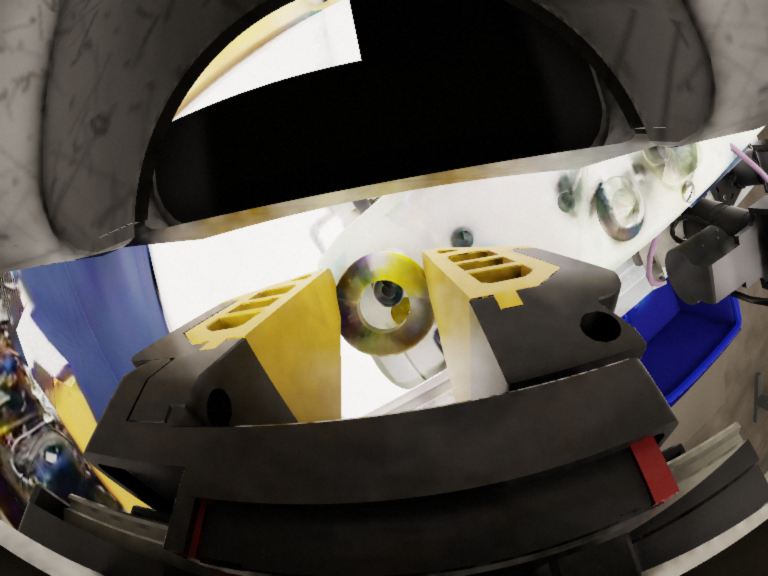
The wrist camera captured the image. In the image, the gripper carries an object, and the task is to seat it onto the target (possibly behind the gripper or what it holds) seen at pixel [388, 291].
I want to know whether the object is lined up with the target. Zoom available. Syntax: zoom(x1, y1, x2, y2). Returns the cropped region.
zoom(290, 210, 440, 360)
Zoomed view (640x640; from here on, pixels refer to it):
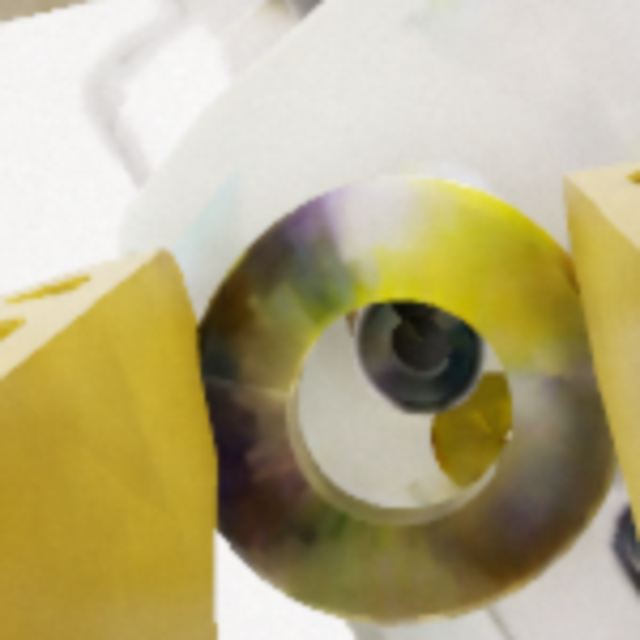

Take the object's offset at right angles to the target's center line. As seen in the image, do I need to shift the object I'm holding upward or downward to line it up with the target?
upward

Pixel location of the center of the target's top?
(420, 348)

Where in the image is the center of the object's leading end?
(399, 399)

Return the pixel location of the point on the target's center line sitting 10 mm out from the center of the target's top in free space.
(418, 367)

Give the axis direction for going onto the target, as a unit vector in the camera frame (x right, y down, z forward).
[0.03, -0.14, 0.99]

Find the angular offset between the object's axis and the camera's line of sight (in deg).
12

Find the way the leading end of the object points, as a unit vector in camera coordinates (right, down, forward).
[0.05, -0.16, 0.99]

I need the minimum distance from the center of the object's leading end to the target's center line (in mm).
4.4
